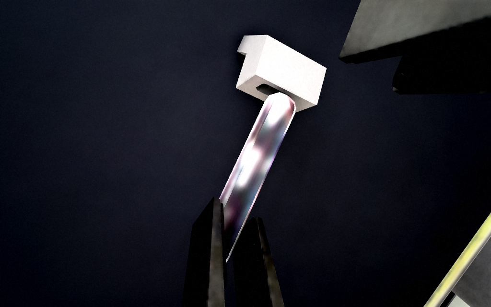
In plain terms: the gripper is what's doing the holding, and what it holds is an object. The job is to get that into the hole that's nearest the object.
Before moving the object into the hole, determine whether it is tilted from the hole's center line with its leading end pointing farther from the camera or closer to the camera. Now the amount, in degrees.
Closer, 4°
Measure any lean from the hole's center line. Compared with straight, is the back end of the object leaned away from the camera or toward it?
Away from the camera
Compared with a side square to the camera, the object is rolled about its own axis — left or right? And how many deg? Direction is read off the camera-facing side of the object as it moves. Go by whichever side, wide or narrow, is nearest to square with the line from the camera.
Right, 23°
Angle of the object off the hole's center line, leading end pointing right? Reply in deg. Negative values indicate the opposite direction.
9
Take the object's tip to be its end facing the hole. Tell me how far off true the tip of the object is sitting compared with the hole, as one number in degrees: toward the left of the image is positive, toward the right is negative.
-9°
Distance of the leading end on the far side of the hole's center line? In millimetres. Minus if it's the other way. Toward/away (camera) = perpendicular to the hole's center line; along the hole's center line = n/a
-7.2
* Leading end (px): [285, 96]
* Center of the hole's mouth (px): [273, 93]
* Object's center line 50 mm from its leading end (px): [249, 172]
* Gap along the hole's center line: 3.1 mm
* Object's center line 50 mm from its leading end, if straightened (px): [262, 176]
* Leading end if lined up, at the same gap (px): [272, 97]
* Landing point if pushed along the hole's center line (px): [286, 91]
